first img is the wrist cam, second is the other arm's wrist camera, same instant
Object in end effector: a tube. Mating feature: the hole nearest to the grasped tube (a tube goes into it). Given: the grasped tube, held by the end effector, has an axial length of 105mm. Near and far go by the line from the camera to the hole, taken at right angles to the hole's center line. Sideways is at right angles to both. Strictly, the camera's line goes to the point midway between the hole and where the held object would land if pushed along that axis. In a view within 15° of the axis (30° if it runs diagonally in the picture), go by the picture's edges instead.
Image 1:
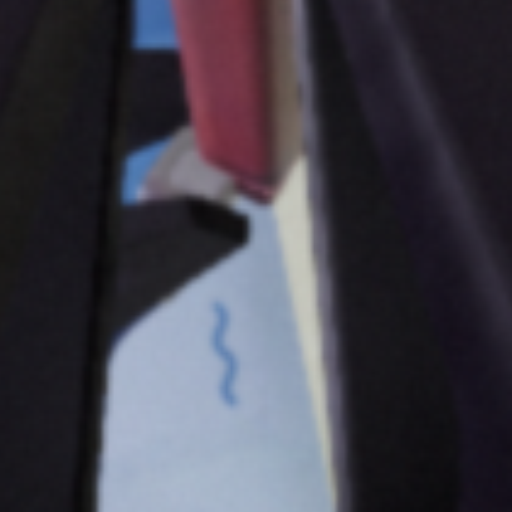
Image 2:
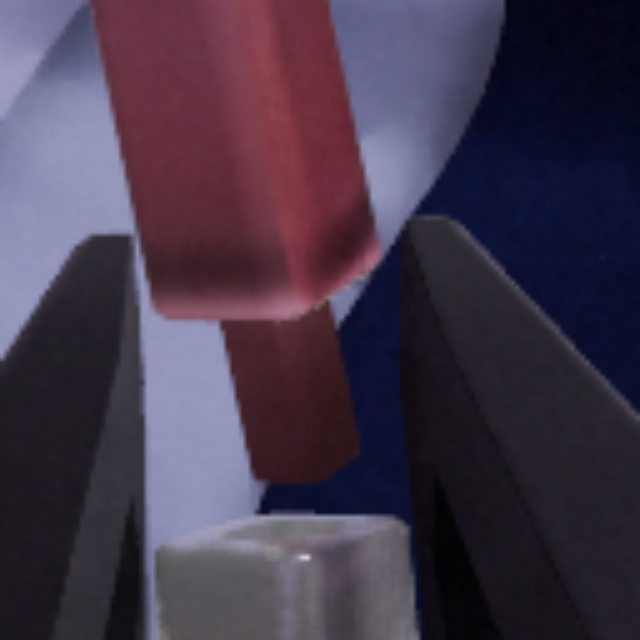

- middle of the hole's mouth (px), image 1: (198, 175)
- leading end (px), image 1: (260, 181)
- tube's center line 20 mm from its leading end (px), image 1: (253, 107)
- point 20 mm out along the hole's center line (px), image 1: (225, 119)
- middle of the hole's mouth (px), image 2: (282, 530)
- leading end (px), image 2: (306, 462)
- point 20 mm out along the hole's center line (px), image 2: (255, 181)
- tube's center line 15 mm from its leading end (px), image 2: (258, 228)
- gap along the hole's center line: 2.8 mm
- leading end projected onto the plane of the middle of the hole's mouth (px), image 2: (310, 509)
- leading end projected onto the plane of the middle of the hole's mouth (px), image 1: (256, 188)
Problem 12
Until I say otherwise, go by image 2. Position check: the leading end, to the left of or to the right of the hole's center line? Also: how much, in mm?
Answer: right, 1.8 mm
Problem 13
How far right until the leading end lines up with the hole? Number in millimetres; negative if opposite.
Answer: -1.8
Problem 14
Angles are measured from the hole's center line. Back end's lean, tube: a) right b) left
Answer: b
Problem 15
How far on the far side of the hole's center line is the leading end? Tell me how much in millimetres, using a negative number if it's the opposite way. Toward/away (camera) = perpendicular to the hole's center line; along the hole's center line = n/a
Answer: +7.9
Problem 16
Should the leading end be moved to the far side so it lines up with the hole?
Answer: no
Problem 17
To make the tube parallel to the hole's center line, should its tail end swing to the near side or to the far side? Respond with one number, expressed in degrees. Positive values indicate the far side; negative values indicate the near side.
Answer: +13.8
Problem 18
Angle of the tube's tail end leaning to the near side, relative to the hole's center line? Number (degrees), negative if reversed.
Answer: +13.8
